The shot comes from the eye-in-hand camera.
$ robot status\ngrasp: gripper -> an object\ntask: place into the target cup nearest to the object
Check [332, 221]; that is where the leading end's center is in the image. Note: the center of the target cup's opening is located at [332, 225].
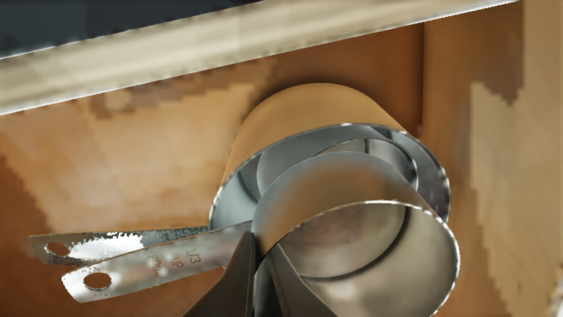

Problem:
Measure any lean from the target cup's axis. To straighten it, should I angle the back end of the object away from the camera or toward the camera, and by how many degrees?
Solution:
Away from the camera, 4.5 degrees
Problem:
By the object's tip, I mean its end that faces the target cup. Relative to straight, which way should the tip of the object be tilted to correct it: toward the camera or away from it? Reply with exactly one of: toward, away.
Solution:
toward
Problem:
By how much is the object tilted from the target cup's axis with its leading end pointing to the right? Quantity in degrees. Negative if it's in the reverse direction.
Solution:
-1.3
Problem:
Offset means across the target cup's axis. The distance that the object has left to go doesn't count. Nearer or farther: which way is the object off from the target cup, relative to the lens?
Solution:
Nearer
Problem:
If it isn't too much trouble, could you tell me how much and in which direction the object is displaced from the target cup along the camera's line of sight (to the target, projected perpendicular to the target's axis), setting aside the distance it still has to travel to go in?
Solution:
8 mm toward the camera
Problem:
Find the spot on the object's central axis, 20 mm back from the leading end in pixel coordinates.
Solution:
[348, 263]
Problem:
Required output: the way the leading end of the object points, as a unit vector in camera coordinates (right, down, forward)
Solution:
[-0.11, -0.45, 0.89]
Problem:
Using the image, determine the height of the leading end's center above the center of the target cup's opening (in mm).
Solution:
6
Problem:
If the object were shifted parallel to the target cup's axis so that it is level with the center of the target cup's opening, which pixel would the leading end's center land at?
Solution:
[328, 209]
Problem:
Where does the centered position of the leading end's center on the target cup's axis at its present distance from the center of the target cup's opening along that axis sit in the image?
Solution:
[335, 237]
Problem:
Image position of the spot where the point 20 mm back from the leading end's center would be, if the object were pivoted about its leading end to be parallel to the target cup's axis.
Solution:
[348, 267]
